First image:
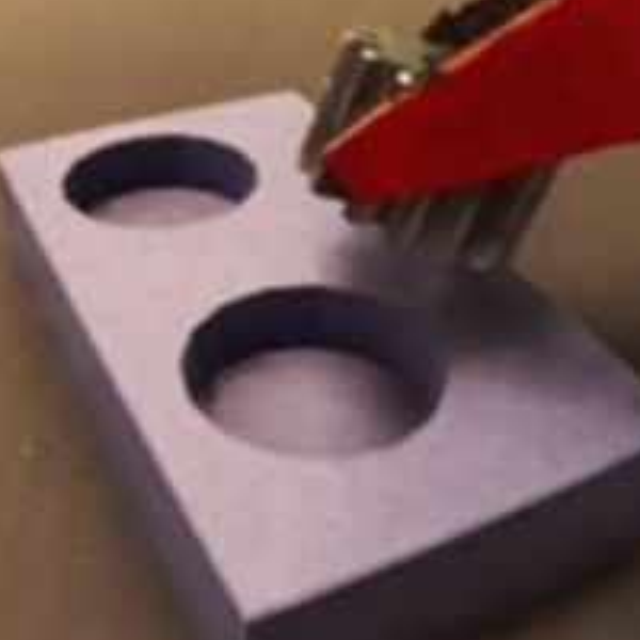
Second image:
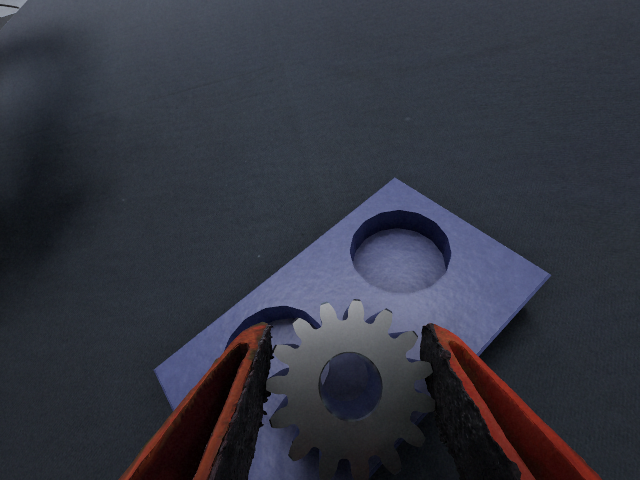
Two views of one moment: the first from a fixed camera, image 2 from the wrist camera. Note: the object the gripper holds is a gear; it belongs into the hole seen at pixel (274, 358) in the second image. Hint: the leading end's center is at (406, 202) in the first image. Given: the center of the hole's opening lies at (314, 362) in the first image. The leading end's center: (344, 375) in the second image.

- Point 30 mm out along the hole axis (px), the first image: (324, 202)
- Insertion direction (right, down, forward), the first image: [0.01, 0.75, 0.66]
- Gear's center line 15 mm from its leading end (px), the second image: (347, 380)
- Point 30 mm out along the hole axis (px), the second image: (247, 334)
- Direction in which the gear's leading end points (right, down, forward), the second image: [0.01, 0.30, 0.95]
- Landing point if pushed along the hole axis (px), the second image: (348, 384)
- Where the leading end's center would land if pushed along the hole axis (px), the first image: (397, 276)
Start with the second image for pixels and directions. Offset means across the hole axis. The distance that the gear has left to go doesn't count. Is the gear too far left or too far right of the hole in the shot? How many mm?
Right, 29 mm
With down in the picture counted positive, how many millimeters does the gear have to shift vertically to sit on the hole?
-10 mm
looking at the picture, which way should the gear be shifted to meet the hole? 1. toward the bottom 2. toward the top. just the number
2
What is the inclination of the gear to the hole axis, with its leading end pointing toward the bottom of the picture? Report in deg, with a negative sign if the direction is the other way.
-17
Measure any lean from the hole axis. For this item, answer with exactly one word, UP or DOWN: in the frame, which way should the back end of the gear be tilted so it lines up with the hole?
UP
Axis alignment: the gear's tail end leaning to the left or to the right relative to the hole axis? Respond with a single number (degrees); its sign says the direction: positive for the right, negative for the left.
8
